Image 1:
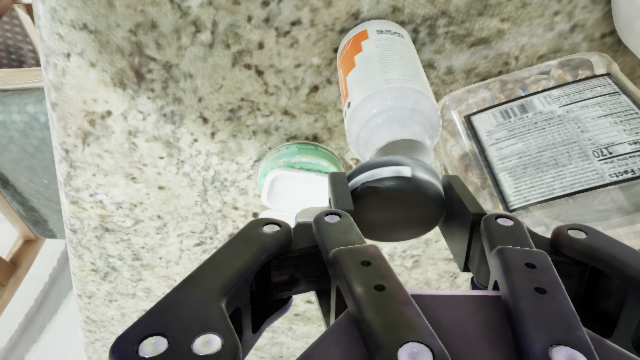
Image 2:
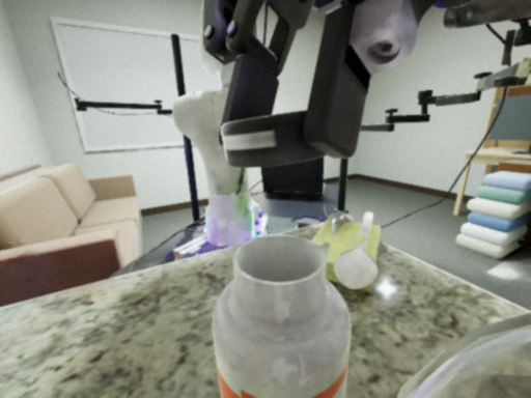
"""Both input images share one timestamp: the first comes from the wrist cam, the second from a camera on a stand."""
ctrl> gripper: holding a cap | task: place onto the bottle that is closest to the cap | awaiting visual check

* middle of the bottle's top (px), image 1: (401, 161)
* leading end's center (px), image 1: (390, 188)
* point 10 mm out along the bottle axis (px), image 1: (404, 176)
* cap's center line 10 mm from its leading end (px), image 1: (392, 208)
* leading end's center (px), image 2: (279, 156)
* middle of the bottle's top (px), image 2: (278, 254)
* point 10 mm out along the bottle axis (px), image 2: (278, 228)
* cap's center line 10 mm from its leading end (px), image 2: (276, 129)
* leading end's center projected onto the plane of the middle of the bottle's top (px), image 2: (280, 230)
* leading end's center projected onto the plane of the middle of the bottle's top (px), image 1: (379, 138)

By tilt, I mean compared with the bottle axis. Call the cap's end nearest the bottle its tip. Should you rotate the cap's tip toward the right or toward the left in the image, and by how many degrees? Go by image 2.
Toward the left, 6°

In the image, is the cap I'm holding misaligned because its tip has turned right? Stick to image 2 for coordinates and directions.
Yes

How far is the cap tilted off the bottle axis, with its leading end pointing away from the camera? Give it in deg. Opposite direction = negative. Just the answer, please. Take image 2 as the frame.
+1

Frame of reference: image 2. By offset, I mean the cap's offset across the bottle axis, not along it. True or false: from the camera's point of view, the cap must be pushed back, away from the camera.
False

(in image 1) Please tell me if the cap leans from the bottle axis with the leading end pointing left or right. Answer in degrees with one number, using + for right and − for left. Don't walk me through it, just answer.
+5
